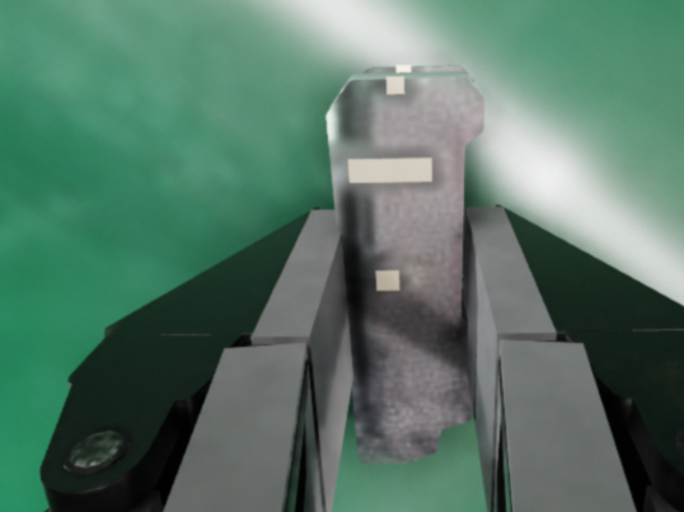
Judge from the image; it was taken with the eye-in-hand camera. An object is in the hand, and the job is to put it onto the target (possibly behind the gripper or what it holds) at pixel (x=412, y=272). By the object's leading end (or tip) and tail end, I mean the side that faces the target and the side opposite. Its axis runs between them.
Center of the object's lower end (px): [410, 289]
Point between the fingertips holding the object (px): [408, 285]
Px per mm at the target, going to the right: 5.8
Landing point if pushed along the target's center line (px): [410, 272]

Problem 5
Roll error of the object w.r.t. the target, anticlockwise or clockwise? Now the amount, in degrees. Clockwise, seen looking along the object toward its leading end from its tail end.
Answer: 0 deg

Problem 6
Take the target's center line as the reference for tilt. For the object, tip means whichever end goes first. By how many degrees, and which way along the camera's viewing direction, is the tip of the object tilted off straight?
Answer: 10° toward the camera

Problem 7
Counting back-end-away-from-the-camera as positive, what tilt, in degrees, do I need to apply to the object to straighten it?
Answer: -10 degrees

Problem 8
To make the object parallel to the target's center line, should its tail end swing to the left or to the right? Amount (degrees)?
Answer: 0 deg
